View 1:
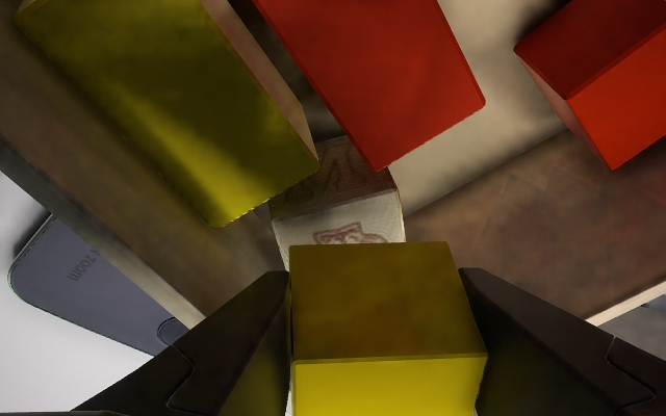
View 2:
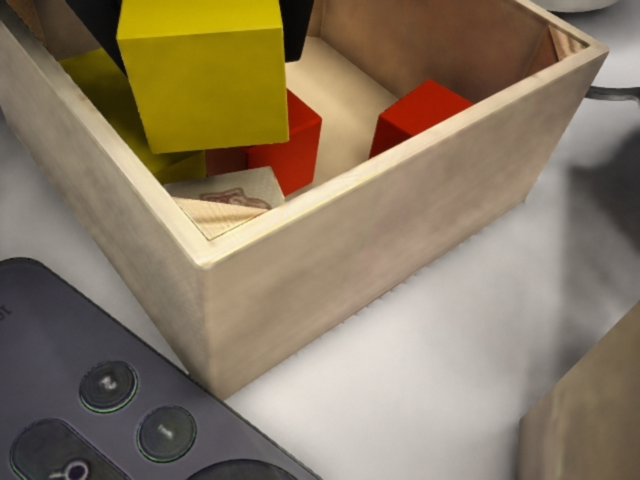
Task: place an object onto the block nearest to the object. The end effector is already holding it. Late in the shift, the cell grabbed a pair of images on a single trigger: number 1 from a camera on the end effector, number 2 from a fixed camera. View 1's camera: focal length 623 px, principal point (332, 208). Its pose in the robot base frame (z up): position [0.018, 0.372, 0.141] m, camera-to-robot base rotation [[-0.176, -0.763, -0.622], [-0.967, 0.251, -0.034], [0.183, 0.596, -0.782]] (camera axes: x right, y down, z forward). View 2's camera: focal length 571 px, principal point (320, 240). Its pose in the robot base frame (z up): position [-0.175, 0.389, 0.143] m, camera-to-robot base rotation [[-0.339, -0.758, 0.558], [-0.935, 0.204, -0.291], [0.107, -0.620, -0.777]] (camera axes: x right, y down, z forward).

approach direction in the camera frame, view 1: [-0.18, -0.60, 0.78]
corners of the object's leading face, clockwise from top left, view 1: (288, 243), (448, 239), (428, 348), (289, 353)
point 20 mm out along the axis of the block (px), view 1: (364, 313)
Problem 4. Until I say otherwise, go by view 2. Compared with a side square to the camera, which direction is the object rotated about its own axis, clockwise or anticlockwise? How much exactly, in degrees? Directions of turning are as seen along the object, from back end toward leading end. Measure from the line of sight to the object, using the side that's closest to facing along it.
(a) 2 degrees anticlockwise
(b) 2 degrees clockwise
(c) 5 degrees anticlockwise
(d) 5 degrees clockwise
d
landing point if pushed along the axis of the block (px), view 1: (339, 219)
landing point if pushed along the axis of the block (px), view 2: (222, 184)
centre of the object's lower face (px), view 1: (364, 300)
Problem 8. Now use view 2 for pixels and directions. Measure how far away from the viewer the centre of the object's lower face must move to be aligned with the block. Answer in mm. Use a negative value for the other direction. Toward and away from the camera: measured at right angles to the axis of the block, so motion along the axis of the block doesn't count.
-9.9
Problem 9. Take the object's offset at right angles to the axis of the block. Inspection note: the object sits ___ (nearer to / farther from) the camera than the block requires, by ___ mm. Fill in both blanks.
Farther from, 9.9 mm
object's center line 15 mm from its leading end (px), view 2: (209, 47)
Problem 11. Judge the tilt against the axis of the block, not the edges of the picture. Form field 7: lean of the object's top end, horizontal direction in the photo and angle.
Left, 6°
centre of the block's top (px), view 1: (345, 252)
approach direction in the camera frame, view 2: [-0.11, 0.62, 0.78]
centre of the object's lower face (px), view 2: (219, 106)
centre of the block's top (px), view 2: (231, 213)
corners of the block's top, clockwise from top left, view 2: (160, 182), (271, 163), (306, 245), (184, 272)
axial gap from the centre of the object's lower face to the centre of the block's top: 25.5 mm
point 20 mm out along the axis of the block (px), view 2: (230, 154)
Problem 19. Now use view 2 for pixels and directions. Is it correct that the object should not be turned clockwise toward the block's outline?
Yes
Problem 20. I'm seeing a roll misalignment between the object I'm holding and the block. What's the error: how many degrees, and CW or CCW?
12° CW
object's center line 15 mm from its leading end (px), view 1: (374, 360)
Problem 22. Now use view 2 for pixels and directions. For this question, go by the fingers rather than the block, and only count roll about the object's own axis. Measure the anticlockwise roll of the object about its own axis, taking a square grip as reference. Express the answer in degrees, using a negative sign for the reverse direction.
-2
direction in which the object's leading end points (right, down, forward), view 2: [0.00, 0.63, 0.77]
